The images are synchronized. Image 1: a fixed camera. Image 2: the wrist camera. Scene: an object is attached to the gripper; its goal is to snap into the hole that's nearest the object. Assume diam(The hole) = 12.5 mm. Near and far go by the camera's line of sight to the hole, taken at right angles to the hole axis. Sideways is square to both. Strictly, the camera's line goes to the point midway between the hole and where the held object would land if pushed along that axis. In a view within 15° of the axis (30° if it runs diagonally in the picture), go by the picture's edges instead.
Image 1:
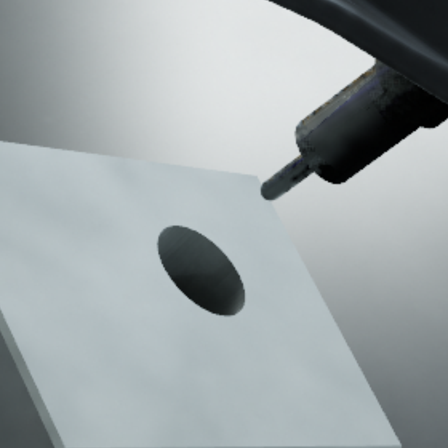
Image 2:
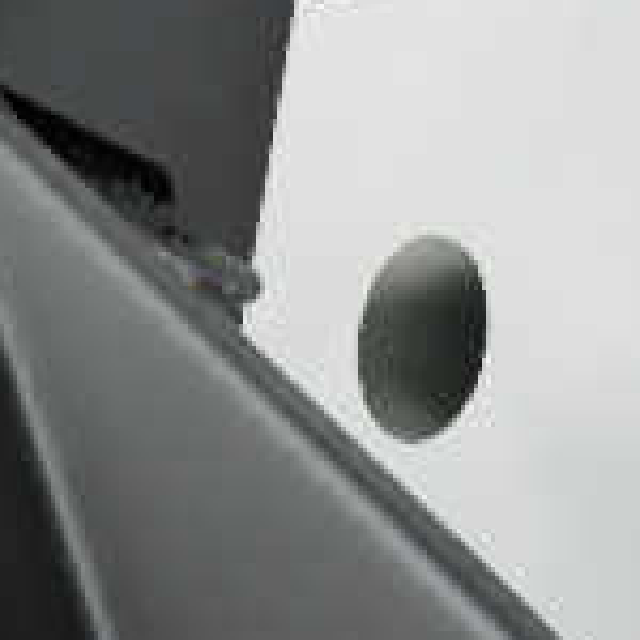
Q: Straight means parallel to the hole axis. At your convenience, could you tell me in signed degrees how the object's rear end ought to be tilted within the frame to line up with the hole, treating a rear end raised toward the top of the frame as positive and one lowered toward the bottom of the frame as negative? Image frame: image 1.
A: +6°
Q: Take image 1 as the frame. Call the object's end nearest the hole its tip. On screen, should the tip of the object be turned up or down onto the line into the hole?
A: down
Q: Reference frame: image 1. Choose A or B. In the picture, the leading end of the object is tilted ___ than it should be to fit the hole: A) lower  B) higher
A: B
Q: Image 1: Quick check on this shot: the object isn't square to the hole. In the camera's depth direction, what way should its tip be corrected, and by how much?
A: Toward the camera, 5°
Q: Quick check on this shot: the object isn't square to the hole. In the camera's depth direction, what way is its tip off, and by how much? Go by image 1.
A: Away from the camera, 5°
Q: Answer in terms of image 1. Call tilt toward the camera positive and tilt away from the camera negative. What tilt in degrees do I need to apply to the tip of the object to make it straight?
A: +5°
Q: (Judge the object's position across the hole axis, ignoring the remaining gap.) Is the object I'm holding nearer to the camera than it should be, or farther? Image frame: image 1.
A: It's nearer than it should be.
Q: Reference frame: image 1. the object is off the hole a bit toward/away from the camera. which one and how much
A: toward, 1 mm
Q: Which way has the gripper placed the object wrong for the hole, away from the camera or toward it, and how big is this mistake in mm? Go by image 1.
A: Toward the camera, 1 mm.
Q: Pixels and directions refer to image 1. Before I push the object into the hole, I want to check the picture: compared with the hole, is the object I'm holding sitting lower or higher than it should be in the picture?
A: higher
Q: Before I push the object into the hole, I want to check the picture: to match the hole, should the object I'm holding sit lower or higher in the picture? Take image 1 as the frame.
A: lower
